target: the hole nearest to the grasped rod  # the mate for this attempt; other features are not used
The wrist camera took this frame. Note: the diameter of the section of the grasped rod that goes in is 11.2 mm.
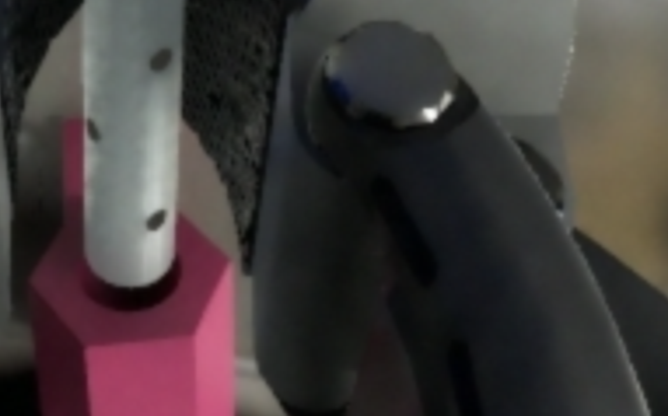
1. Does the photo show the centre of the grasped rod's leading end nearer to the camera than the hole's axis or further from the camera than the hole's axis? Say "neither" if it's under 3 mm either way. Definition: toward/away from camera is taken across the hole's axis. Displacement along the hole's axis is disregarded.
neither
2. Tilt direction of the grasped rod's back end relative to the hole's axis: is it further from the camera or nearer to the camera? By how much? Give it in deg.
Nearer, 2°
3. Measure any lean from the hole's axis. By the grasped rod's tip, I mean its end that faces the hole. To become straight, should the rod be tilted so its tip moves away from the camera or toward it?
It should be tilted so its tip moves toward the camera.
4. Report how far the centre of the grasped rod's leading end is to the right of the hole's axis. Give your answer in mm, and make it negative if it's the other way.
0.1
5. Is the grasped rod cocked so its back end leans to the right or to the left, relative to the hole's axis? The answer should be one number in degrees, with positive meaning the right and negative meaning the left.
3
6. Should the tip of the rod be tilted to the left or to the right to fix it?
The tip should be tilted to the right.
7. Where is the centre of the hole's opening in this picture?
(129, 269)
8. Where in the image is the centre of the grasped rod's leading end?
(129, 253)
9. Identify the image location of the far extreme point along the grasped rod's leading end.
(127, 219)
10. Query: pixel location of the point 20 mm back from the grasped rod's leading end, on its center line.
(131, 134)
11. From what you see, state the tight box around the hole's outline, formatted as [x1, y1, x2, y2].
[77, 230, 182, 311]
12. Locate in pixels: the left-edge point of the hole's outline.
(77, 272)
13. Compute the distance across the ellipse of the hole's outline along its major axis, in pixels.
105 px
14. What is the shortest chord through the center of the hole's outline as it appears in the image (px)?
81 px
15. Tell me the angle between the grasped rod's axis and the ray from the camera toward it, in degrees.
42°
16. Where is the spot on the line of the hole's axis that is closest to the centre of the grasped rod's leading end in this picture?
(129, 265)
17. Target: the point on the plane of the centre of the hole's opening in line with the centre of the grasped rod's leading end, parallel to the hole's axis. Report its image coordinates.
(129, 257)
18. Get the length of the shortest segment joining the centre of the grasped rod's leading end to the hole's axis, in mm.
1.9 mm
